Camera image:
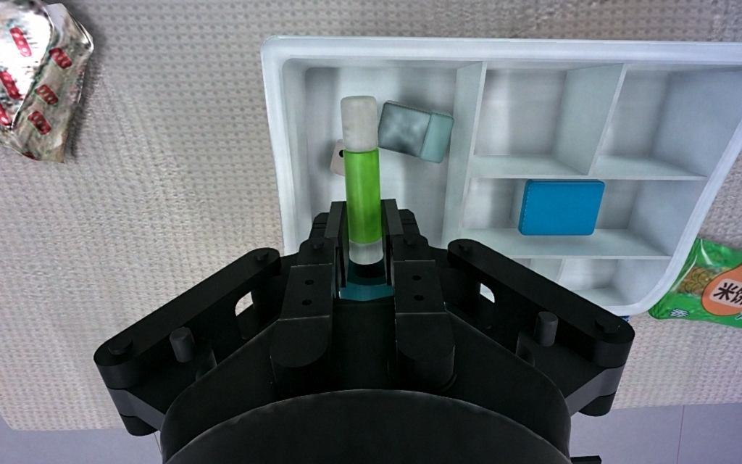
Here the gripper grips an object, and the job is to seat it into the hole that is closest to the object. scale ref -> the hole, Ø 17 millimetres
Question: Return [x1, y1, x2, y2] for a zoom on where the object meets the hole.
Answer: [230, 130, 440, 340]
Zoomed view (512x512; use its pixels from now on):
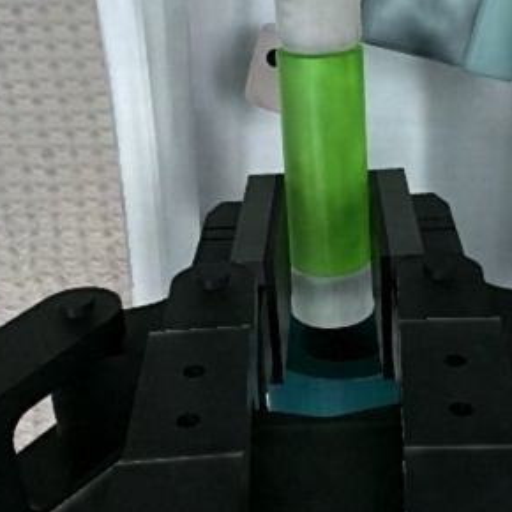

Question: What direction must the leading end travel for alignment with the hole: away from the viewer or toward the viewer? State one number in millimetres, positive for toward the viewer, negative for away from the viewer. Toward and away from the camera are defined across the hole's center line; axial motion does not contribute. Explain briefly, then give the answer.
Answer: Leading end at (333, 309), hole at (344, 338)
Gap along the axis ≈ 4.1 mm
Pushed straight in, it lands at (334, 329)
Its miss has a component of 9.9 px away from the viewer
Scale that way ≈ 2.53 px/mm
Offset = 9.9 / 2.53 = 3.9 mm
Answer: 3.9

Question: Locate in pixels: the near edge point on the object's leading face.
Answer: (333, 329)

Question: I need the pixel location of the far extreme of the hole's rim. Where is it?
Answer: (342, 317)

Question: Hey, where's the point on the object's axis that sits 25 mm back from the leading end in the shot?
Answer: (326, 185)

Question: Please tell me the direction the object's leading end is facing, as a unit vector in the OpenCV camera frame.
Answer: [0.04, 0.91, 0.41]

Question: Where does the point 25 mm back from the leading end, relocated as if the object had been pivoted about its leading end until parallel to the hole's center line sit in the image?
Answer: (327, 184)
